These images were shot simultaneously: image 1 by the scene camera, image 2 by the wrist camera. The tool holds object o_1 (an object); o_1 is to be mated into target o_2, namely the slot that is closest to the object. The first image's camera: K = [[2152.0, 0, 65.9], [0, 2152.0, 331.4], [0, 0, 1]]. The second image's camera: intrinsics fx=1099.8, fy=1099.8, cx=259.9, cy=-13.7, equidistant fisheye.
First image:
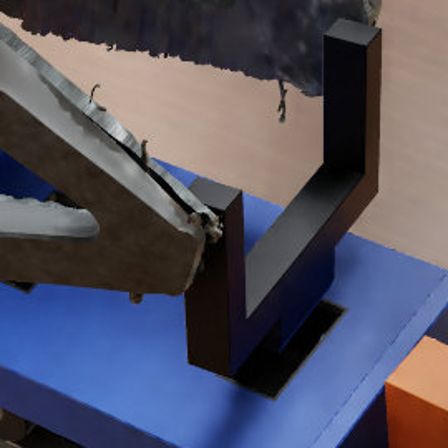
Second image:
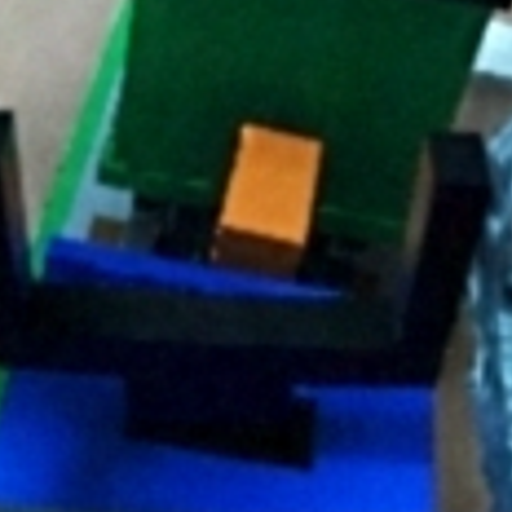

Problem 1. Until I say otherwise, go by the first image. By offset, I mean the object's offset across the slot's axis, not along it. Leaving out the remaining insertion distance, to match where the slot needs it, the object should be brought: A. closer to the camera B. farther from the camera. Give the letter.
A

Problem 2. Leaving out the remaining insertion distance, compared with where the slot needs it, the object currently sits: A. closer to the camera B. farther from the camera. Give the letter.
B

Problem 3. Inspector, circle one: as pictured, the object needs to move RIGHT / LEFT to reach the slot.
Left

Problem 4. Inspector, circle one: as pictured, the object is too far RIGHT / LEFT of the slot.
Right

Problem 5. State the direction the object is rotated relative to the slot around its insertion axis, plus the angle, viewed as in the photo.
counterclockwise, 5.3°

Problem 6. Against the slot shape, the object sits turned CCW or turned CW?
CCW

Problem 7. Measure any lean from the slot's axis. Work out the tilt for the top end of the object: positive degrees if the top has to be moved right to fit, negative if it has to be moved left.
-4.2°

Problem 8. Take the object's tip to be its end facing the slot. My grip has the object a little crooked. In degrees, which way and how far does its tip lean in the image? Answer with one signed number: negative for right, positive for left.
4.2°

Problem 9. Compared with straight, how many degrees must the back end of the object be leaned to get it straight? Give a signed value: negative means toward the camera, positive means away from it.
-5.9°

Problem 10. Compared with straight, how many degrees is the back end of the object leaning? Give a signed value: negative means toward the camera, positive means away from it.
+5.9°
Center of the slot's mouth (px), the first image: [283, 342]
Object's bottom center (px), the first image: [287, 315]
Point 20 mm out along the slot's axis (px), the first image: [273, 260]
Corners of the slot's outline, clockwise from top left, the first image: [292, 291], [341, 310], [272, 395], [223, 373]
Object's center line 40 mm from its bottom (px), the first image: [285, 124]
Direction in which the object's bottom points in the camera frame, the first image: [0.08, 0.75, 0.66]
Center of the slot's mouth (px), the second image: [223, 418]
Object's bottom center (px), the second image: [208, 400]
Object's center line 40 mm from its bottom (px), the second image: [217, 168]
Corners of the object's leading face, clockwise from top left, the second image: [133, 372], [285, 380], [285, 427], [128, 419]
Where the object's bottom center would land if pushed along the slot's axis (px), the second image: [203, 417]
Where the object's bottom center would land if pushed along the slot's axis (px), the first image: [289, 331]
